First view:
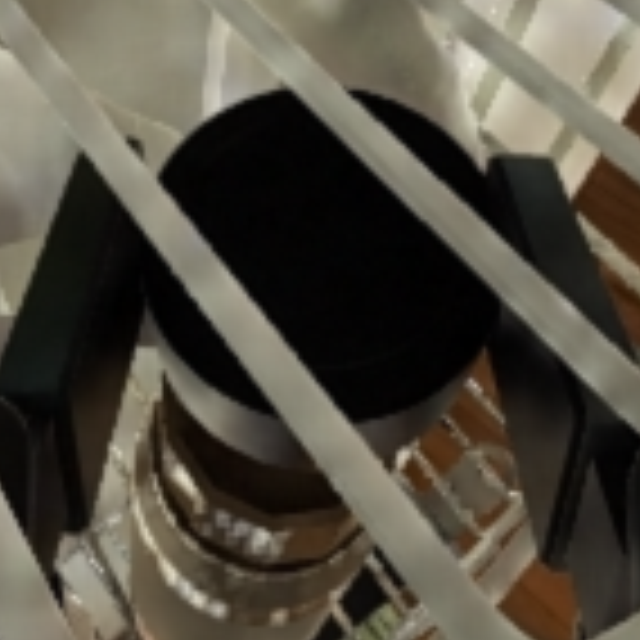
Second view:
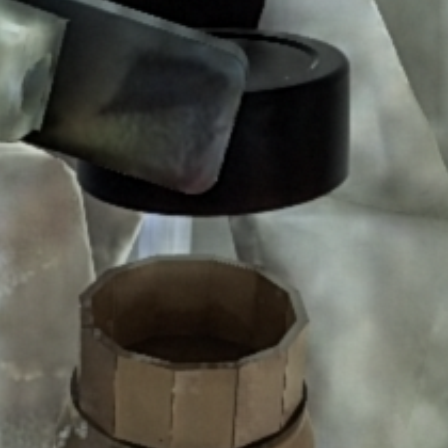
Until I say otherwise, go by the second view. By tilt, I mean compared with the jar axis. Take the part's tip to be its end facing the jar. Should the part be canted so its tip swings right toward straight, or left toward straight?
Left
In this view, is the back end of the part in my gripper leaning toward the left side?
Yes
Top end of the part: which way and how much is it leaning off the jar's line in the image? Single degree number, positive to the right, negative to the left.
-5°
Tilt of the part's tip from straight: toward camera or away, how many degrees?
Toward, 7°
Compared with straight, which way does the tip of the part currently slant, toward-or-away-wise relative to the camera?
Toward the camera
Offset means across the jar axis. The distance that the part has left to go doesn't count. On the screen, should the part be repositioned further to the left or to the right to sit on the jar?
It should be repositioned further to the left.
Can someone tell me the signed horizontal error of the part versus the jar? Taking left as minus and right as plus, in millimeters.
+2 mm
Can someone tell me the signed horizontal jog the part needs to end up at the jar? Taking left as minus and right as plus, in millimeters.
-2 mm
